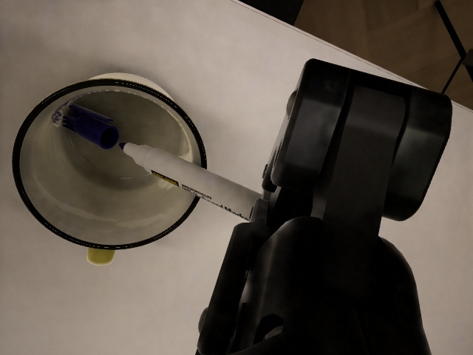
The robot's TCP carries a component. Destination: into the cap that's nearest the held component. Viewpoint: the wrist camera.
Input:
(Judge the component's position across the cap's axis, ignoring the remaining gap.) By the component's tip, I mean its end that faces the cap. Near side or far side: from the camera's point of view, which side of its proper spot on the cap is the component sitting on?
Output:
Near side
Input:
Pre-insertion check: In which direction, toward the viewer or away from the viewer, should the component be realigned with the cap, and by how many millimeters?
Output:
Away from the viewer, 2.6 mm
